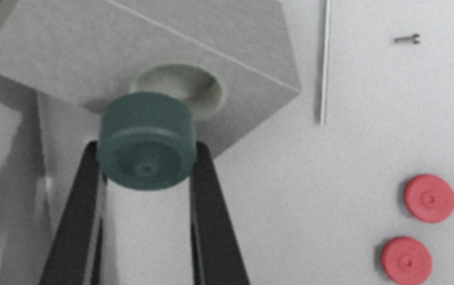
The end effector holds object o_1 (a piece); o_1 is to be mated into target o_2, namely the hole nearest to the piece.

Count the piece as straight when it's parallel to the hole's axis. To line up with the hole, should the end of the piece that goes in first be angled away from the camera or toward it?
toward
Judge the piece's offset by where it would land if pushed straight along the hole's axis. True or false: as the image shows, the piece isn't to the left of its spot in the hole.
False
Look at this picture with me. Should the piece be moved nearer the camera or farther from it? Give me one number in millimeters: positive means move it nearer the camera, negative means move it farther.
-1.8 mm
